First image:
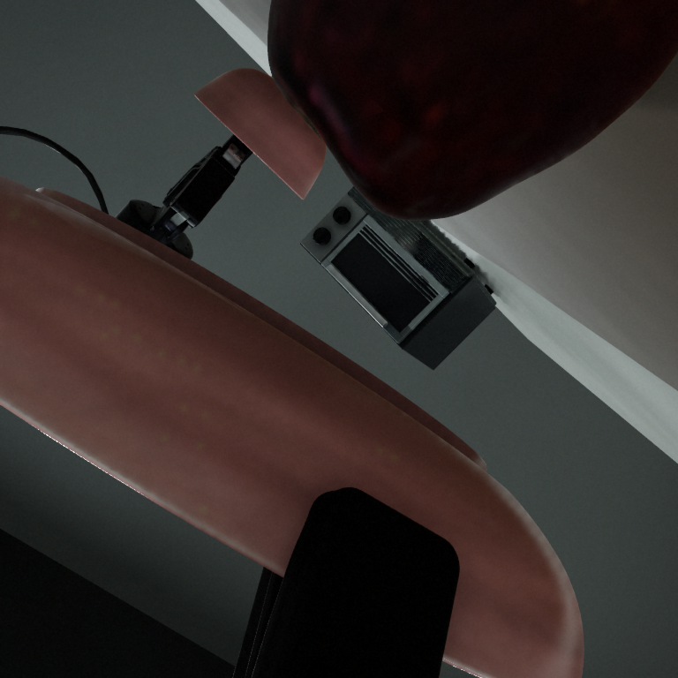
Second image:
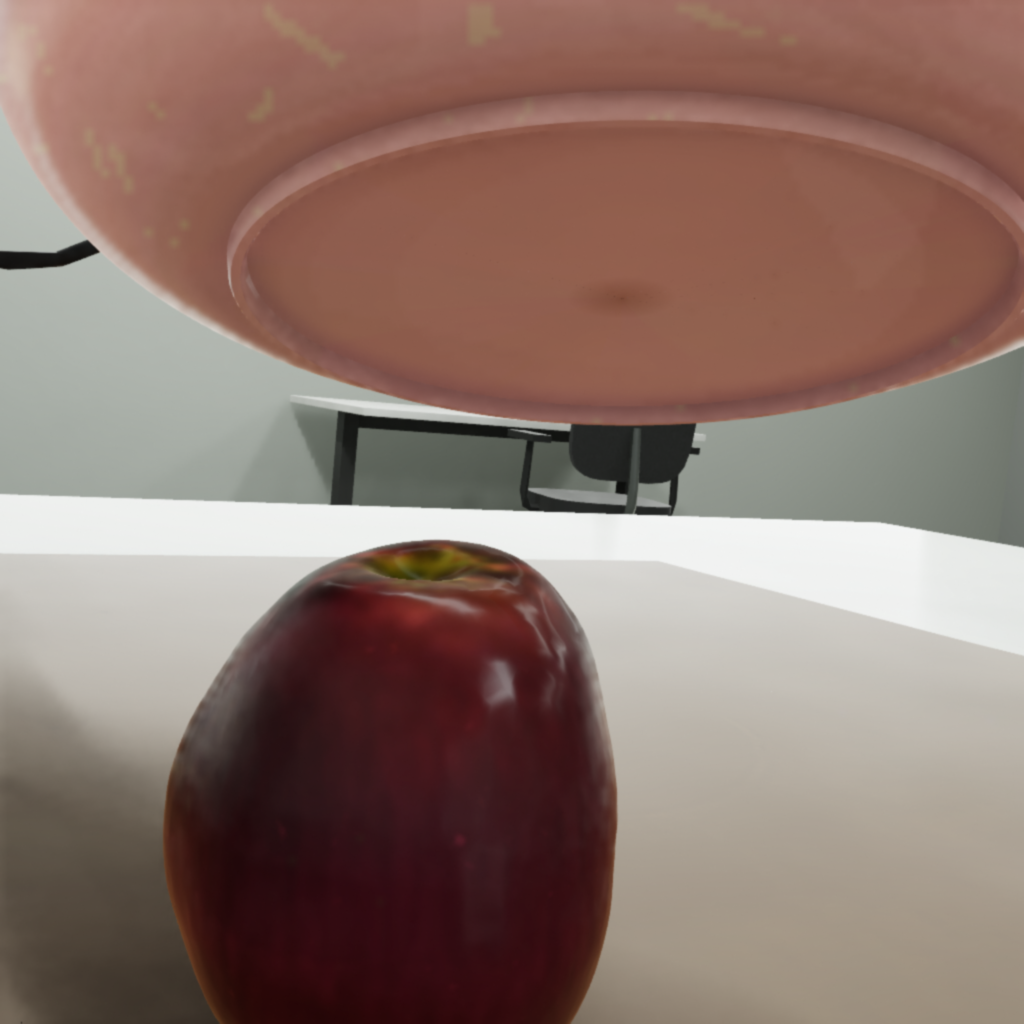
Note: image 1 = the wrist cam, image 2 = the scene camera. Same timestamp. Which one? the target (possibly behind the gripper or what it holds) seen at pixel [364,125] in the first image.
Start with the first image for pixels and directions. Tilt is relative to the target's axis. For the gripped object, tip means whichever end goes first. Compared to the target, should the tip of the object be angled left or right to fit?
Right.
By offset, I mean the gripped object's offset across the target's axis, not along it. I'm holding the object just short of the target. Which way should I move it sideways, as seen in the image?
Left.
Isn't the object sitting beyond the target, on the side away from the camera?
Yes
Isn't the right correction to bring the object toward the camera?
Yes
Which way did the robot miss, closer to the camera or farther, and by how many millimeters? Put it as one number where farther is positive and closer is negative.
+18.2 mm
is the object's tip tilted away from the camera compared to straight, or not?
yes
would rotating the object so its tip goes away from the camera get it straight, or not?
no
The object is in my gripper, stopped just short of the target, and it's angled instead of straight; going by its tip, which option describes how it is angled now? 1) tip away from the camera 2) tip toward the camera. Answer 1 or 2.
1
